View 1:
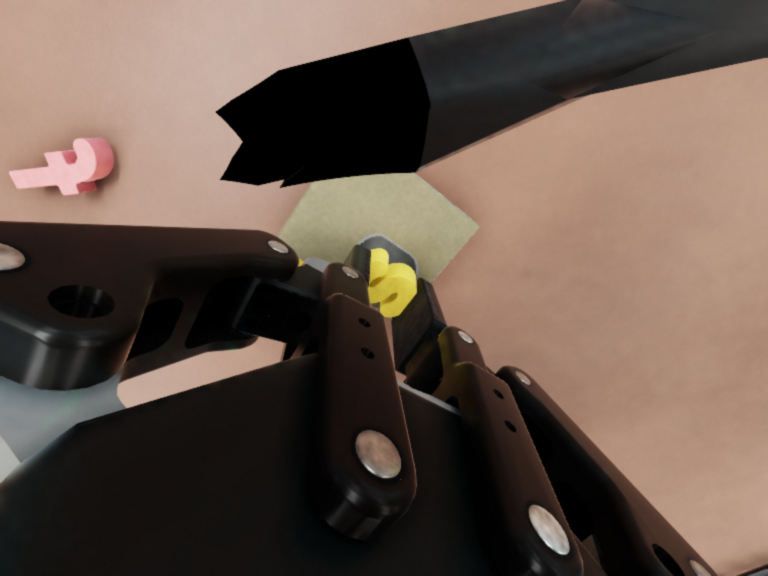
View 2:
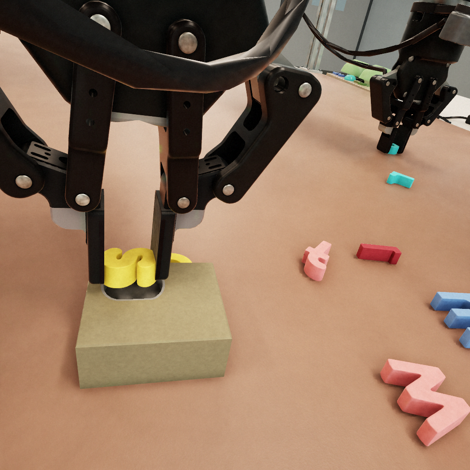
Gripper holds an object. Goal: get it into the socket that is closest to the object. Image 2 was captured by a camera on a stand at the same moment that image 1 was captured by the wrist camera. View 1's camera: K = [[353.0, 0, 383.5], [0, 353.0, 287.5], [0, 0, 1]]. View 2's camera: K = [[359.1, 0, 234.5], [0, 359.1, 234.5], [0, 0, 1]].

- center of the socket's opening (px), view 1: (383, 267)
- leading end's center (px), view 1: (384, 276)
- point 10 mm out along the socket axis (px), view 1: (384, 277)
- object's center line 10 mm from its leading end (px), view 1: (383, 289)
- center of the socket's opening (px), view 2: (133, 283)
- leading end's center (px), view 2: (129, 277)
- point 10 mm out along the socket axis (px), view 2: (133, 267)
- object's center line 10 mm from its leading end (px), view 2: (129, 258)
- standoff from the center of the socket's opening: 2.6 mm
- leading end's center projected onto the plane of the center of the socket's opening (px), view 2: (129, 281)
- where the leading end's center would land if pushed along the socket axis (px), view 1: (384, 273)

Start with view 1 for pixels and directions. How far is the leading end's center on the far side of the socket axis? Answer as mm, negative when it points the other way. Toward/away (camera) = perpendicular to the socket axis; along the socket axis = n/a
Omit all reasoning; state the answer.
2.7

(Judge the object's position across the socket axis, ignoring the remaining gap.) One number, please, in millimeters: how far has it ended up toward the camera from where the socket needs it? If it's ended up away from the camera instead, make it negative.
-2.7 mm

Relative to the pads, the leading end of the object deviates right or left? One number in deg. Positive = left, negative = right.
1.9

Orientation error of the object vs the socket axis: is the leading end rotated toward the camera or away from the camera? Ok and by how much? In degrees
6.7 degrees toward

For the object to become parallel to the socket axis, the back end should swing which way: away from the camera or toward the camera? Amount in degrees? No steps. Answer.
6.7 degrees toward

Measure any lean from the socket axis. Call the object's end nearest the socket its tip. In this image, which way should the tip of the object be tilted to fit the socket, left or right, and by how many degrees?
Left, 5.3 degrees

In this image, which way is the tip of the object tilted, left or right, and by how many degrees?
Right, 5.3 degrees
